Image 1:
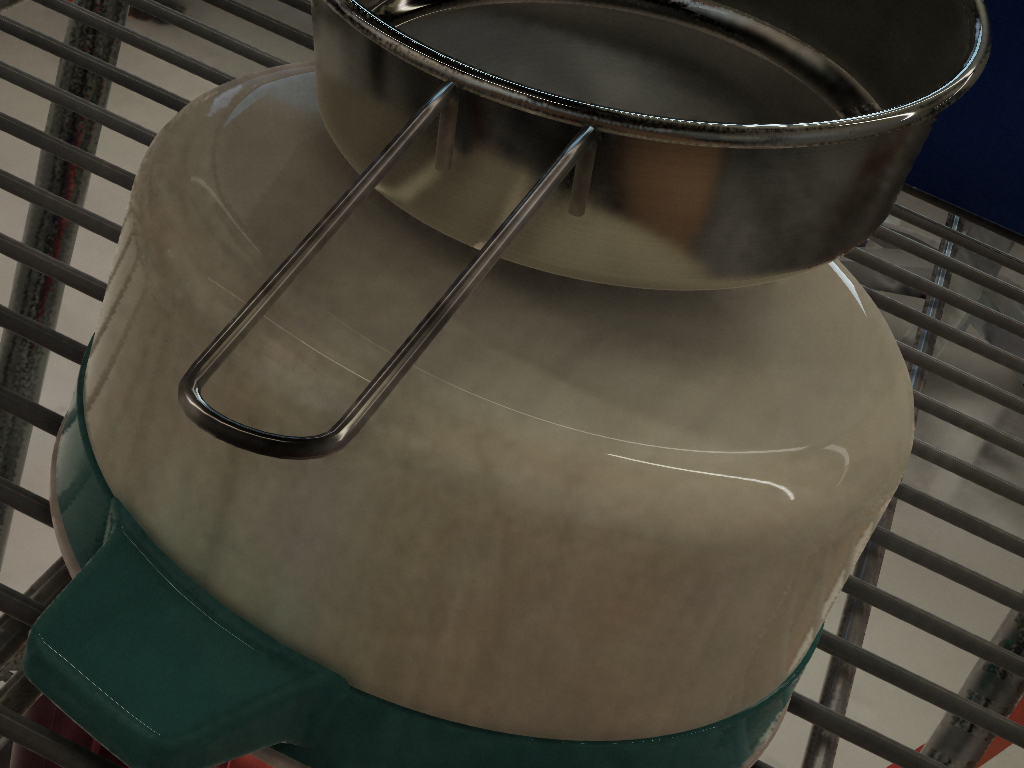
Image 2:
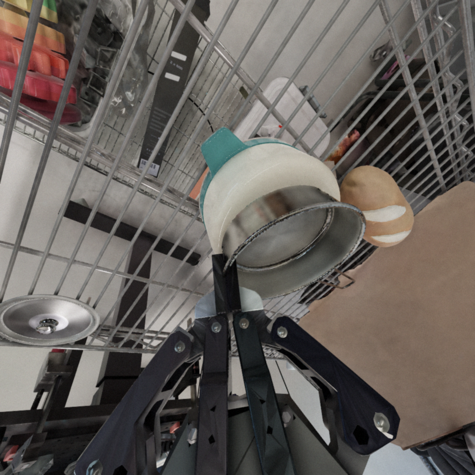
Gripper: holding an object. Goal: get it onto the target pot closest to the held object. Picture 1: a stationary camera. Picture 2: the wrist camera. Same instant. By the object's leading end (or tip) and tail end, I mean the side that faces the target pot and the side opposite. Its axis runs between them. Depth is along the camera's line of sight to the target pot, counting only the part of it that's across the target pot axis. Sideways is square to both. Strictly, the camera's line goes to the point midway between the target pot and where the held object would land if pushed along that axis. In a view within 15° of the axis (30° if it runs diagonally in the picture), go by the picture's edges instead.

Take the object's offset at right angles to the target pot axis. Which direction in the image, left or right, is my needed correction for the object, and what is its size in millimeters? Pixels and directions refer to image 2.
Right, 4.3 mm

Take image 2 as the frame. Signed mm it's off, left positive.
4.3 mm

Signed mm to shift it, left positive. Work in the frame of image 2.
-4.3 mm

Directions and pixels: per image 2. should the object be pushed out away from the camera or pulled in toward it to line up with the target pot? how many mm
pushed out away from the camera, 13.2 mm

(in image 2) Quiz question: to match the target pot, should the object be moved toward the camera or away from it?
Away from it

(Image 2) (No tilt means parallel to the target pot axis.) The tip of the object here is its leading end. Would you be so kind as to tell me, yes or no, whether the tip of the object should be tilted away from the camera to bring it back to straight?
Yes

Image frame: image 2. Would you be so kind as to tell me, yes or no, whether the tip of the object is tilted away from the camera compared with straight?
No

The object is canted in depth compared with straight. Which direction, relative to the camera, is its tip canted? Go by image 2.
Toward the camera

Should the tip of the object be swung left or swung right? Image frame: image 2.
It should be swung left.

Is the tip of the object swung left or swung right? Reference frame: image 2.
It's swung right.

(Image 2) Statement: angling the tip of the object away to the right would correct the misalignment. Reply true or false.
false
